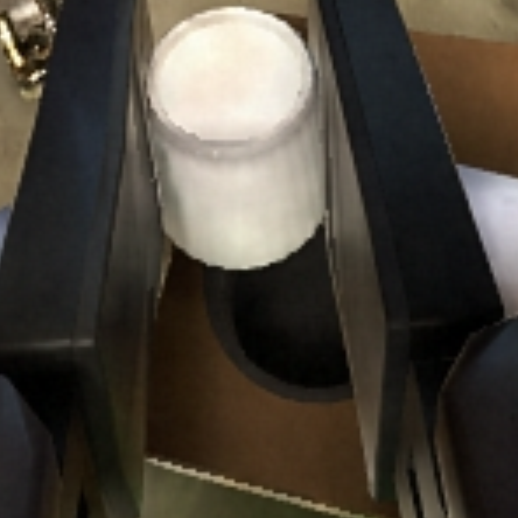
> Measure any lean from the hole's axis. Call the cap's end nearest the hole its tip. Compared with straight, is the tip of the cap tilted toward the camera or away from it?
The tip is tilted 5° toward the camera.

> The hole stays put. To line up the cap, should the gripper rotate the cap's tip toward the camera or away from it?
Rotate the tip 5° away from the camera.

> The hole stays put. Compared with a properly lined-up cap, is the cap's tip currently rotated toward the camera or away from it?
The tip is rotated 5° toward the camera.

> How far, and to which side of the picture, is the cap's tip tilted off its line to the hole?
7° to the left

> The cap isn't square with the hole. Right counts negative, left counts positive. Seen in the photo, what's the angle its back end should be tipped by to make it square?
7°

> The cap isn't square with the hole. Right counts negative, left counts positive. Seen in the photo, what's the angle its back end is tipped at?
-7°

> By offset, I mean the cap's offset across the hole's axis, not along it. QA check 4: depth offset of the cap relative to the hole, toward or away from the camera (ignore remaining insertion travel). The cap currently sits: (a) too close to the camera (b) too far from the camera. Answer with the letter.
b

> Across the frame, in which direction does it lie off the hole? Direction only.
left

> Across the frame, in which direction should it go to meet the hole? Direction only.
right
